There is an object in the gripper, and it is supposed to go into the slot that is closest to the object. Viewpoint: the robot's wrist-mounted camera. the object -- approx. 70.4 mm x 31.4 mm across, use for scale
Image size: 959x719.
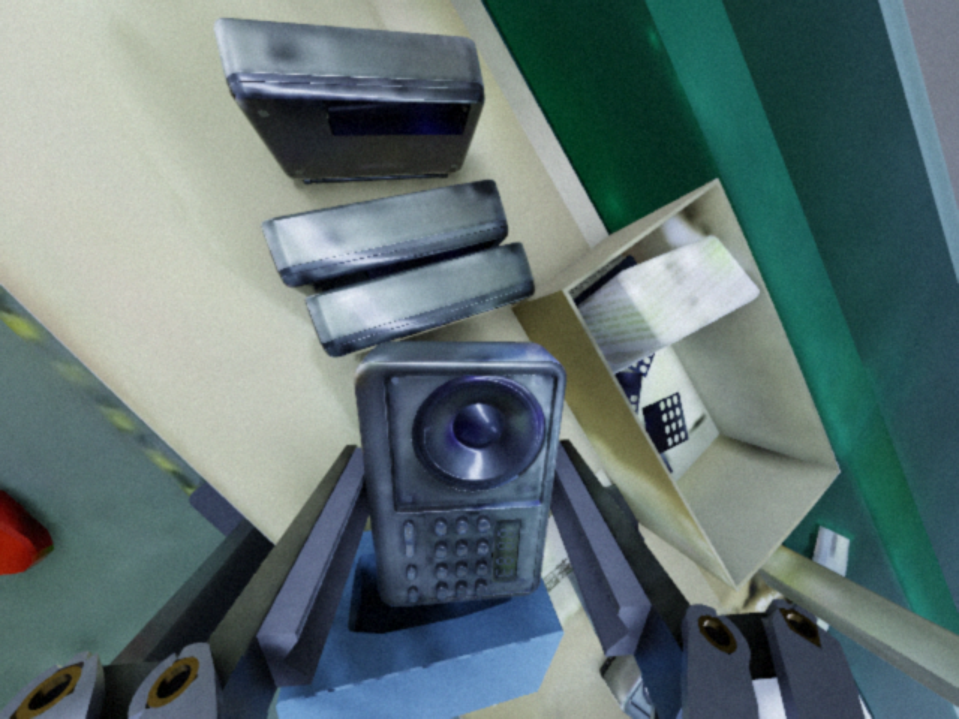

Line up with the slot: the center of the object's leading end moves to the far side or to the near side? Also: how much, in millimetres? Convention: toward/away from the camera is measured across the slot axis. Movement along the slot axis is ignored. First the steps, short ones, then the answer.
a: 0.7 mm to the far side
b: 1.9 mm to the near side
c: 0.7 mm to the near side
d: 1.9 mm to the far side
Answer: Leading end at (460, 571), slot at (433, 579)
Gap along the axis ≈ 5.8 mm
Pushed straight in, it lands at (459, 579)
Its miss has a component of 4.4 px to the far side
Scale that way ≈ 2.29 px/mm
Offset = 4.4 / 2.29 = 1.9 mm
Final answer: b
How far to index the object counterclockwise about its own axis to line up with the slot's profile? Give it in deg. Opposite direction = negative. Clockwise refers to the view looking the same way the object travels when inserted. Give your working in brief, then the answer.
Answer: Across its leading end, its midline runs from (392, 577) to (525, 566)
Matched to the slot, that would run from (390, 588) to (522, 557)
So it's rolled about 9° clockwise
Final answer: 9
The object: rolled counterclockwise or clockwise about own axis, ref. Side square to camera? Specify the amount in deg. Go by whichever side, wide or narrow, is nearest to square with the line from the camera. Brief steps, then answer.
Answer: Across its leading end, its midline runs from (392, 577) to (525, 566)
Square to the camera, that would run from (392, 574) to (526, 569)
So it's rolled about 2° counterclockwise
Final answer: 2° counterclockwise
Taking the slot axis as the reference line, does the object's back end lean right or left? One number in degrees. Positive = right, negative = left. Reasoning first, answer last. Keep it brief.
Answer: Leading end at (460, 571)
50 mm back along its center line: (461, 486)
If it were straight, that would be at (475, 493)
The difference has a component of 15.0 px left
At about 2.4 px/mm, that's 15.0 / 2.4 = 6.2 mm
Its back end leans asin(6.2 / 50) = 7° that way, so its leading end points right
Final answer: -7
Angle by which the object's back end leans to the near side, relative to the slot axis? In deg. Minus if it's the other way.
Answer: -3
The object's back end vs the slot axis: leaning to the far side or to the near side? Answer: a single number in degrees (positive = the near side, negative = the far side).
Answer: -3
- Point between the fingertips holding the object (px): (460, 447)
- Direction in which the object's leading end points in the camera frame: [-0.03, 0.95, 0.30]
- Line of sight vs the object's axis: 35°
